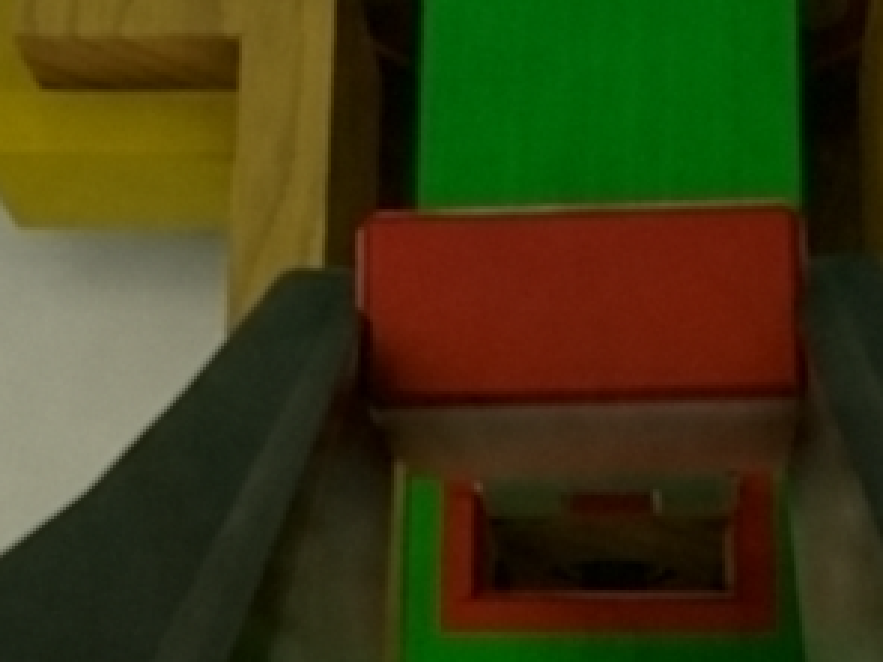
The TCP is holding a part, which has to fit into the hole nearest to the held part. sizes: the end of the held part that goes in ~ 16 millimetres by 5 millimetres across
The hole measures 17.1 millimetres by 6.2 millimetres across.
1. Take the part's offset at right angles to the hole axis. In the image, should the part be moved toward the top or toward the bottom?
Bottom

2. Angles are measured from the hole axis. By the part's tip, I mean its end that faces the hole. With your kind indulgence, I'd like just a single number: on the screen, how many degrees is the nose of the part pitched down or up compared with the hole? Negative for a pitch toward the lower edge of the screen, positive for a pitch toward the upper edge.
+4°
